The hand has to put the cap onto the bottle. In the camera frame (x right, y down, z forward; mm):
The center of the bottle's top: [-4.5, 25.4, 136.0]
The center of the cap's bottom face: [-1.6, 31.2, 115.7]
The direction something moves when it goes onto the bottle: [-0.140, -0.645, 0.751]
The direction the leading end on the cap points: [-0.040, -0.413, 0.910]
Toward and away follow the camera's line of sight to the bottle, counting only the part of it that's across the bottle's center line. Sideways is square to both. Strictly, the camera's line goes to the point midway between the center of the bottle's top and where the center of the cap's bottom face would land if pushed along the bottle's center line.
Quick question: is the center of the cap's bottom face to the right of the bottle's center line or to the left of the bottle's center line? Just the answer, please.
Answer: Right
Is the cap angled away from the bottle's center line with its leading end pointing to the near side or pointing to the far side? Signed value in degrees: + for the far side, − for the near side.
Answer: +17
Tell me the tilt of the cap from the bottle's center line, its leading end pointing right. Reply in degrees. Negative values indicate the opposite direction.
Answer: +4
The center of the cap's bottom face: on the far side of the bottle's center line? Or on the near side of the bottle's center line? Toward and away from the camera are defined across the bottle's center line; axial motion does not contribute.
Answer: Near side
